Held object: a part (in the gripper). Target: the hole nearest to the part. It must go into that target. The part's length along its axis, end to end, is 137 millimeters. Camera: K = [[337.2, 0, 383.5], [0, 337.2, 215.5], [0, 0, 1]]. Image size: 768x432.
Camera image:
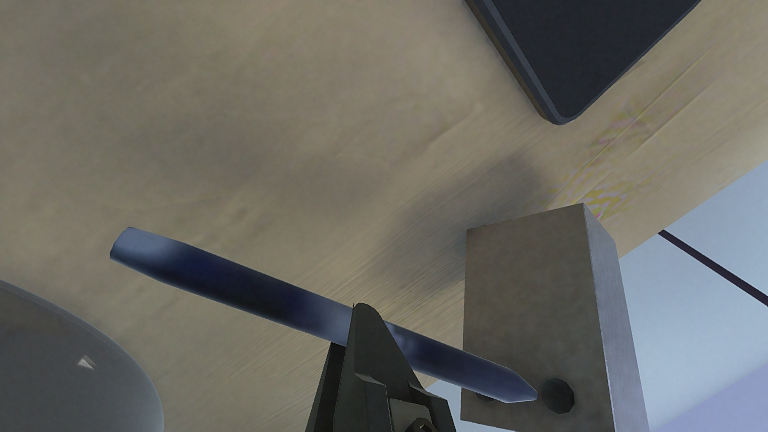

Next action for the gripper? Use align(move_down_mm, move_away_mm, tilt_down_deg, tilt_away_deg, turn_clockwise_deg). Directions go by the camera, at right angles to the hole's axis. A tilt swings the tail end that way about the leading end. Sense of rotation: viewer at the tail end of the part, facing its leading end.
align(-1.6, -1.7, 5, -19, 0)
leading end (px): (534, 395)
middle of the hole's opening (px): (557, 395)
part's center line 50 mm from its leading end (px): (418, 352)
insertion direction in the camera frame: [0.69, 0.41, 0.59]
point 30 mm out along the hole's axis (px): (522, 387)
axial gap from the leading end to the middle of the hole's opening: 16.7 mm
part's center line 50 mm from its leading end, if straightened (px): (455, 377)
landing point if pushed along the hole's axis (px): (552, 399)
